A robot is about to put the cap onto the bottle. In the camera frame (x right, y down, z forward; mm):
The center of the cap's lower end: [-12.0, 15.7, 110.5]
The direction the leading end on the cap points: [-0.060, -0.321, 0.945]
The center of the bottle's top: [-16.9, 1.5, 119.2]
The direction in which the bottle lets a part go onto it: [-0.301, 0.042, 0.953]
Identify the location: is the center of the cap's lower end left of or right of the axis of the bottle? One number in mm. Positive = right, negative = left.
2.2

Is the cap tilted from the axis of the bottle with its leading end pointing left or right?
right

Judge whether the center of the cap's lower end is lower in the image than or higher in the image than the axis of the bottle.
lower

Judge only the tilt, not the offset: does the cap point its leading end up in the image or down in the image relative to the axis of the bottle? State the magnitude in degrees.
up, 21°
